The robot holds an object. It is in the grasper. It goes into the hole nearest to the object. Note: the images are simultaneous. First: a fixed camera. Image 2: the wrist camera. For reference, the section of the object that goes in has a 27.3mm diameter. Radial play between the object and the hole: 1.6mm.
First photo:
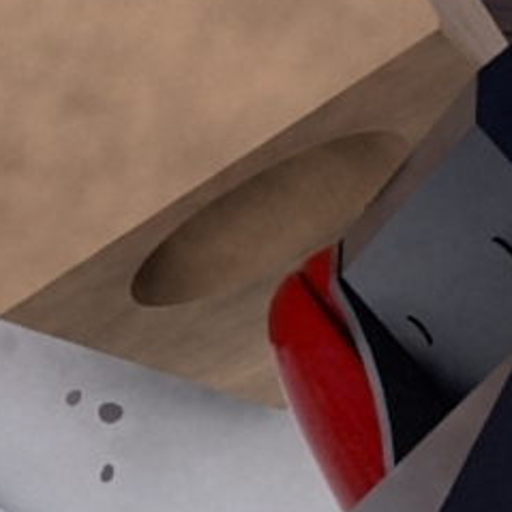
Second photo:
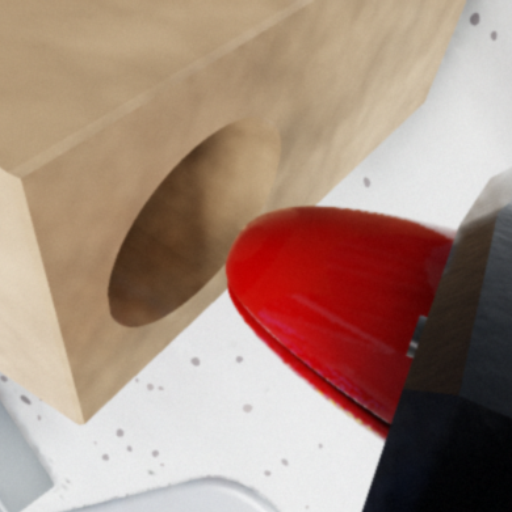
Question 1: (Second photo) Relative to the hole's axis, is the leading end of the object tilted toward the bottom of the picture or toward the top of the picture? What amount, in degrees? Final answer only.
9° down
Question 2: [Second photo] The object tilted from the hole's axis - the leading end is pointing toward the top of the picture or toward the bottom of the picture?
Down
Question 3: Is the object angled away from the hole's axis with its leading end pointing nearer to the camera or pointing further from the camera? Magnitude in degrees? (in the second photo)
6° further
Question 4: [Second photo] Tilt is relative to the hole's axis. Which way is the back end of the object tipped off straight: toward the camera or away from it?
The back end is tipped toward the camera.
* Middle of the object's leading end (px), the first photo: [300, 266]
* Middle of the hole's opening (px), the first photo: [269, 221]
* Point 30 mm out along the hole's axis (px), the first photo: [426, 488]
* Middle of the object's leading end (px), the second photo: [240, 248]
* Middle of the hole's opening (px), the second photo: [203, 225]
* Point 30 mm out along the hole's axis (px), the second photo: [404, 362]
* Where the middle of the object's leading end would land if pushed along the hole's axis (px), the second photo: [203, 223]
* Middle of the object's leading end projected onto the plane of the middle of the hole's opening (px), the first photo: [272, 219]
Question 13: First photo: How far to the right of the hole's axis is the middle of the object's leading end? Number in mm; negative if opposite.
0.4
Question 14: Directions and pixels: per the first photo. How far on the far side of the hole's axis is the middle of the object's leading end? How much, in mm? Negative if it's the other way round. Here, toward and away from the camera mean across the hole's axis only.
-0.1
